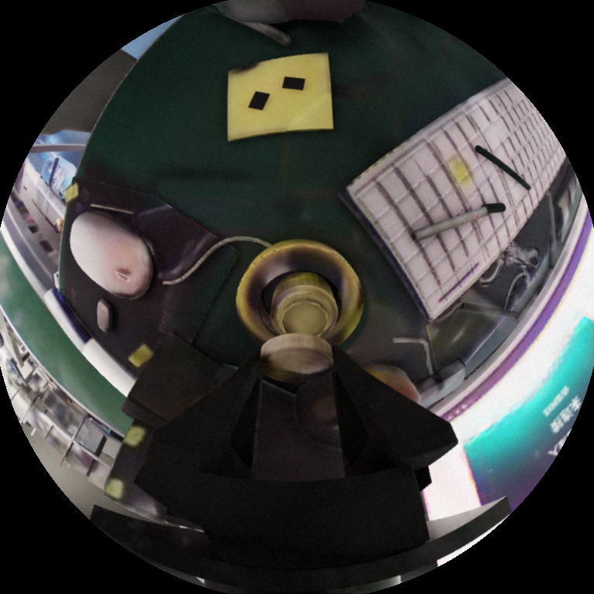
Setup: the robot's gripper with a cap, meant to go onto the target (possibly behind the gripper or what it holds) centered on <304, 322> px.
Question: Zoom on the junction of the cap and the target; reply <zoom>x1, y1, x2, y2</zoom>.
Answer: <zoom>200, 260, 360, 420</zoom>
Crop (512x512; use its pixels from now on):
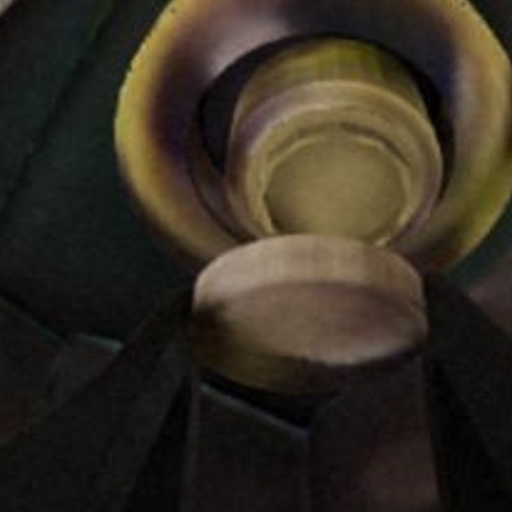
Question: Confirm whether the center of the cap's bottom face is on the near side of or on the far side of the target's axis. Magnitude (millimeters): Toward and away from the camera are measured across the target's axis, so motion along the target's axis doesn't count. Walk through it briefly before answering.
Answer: Leading end at (308, 303), target at (336, 200)
Gap along the axis ≈ 34.8 mm
Pushed straight on, it lands at (306, 193)
Its miss has a component of 8.3 px to the near side
Scale that way ≈ 3.79 px/mm
Offset = 8.3 / 3.79 = 2.2 mm
=> Near side, 2.2 mm
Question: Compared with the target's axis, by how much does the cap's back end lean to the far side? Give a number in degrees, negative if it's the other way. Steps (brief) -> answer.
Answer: If it were straight, the cap would be seen about 43° from end-on
It's seen about 58° from end-on
Its back end leans 58 - 43 = 15° to the far side, so its leading end points to the near side
=> 15
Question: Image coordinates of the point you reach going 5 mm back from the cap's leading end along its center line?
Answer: (309, 327)
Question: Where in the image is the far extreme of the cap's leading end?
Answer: (313, 355)
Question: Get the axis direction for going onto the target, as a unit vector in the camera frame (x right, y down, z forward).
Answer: [-0.02, -0.46, 0.89]
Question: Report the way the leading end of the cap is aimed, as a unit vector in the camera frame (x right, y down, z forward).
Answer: [-0.02, -0.68, 0.74]
